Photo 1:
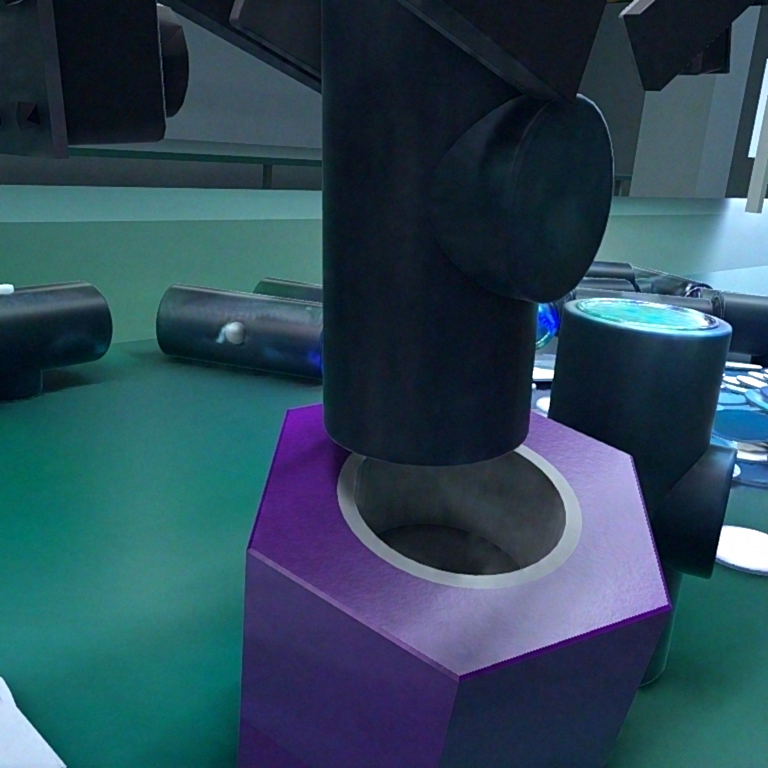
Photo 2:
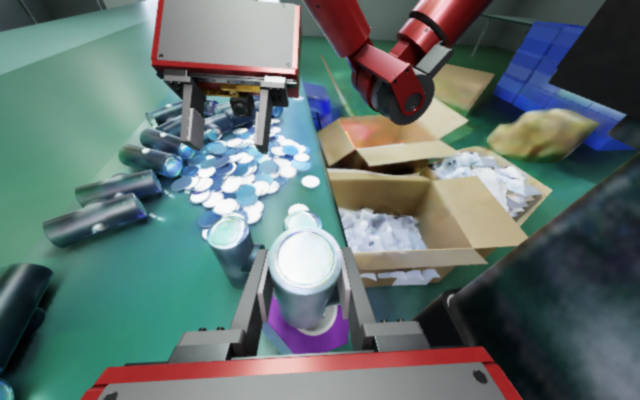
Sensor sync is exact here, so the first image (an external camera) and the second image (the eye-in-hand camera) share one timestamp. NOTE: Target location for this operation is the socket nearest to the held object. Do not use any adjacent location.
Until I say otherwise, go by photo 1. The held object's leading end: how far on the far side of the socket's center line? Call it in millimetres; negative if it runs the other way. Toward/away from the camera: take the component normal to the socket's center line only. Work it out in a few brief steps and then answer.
Photo 1: leading end at (425, 428), socket at (459, 496)
Photo 2: leading end at (302, 302), socket at (313, 305)
Let g be the gap along the axis, d the offset away from photo 1's camera, and s the offset to the right in photo 1
s ≈ -10.7 mm
In photo 1 it looks 13.7 mm out along the axis: 0.77 g + 0.64 d + 0.02 s = 13.7
In photo 2 it looks -6.8 mm across the axis (down is positive): -0.97 d - 0.23 s = -6.8
Solving: g = 10.1 mm, d = 9.5 mm
=> 9.5
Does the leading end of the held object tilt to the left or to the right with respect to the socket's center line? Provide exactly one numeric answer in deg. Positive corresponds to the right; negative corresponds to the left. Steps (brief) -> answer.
Leading end at (425, 428)
50 mm back along its center line: (433, 210)
If it were straight, that would be at (459, 228)
The difference has a component of 31.3 px to the left
At about 4.84 px/mm, that's 31.3 / 4.84 = 6.5 mm
Its back end leans asin(6.5 / 50) = 7° that way, so its leading end points to the right
=> 7
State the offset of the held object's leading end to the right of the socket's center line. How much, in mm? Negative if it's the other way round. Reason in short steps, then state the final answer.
Leading end at (425, 428), socket at (459, 496)
Gap along the axis ≈ 10.2 mm
Pushed straight in, it lands at (419, 462)
Its miss has a component of 46.0 px to the left
Scale that way ≈ 4.3 px/mm
Offset = 46.0 / 4.3 = 10.7 mm
=> -10.7
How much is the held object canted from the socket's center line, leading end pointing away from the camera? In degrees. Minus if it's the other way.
-13
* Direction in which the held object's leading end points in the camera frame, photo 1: [-0.02, 0.94, 0.34]
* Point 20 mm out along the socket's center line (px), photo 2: (319, 301)
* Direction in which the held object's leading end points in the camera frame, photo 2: [-0.08, 0.63, 0.77]
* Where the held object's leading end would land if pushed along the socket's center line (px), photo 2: (300, 304)
